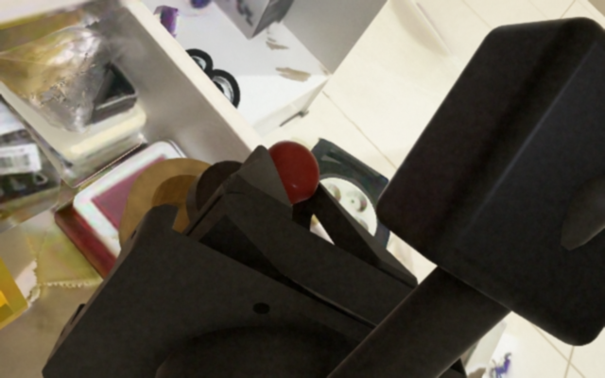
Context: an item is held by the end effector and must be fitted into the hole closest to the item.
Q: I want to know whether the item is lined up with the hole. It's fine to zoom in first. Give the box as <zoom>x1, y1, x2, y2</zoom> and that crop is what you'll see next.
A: <zoom>0, 18, 360, 378</zoom>
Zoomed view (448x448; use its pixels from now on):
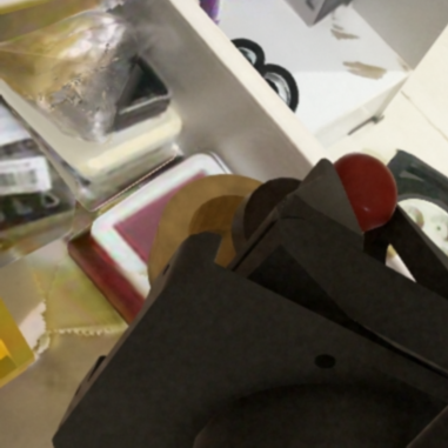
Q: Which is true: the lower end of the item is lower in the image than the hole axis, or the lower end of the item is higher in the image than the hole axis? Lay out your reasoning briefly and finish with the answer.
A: Leading end at (279, 236), hole at (238, 236)
Gap along the axis ≈ 39.5 mm
Pushed straight in, it lands at (254, 273)
Its miss has a component of 33.0 px toward the bottom of the picture
Scale that way ≈ 1.86 px/mm
Offset = 33.0 / 1.86 = 17.7 mm
So: Lower
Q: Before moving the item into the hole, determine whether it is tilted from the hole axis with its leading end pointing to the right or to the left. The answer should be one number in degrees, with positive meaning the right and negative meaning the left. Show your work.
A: Leading end at (279, 236)
50 mm back along its center line: (342, 201)
If it were straight, that would be at (323, 173)
The difference has a component of 22.9 px to the right
At about 2.7 px/mm, that's 22.9 / 2.7 = 8.5 mm
Its rear end leans asin(8.5 / 50) = 10° that way, so its leading end points to the left
So: -10
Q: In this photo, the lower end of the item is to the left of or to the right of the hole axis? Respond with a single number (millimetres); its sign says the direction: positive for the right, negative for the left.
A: 10.1
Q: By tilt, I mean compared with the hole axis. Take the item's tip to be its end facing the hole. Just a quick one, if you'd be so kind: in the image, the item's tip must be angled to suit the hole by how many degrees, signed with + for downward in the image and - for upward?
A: +10°
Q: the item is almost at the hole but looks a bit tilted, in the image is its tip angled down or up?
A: its tip is angled up.
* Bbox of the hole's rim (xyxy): [187, 195, 284, 281]
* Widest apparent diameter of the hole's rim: 99 px
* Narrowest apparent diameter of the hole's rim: 84 px
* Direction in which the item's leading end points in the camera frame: [-0.58, 0.28, 0.77]
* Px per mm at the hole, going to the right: 2.1
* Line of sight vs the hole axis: 31°
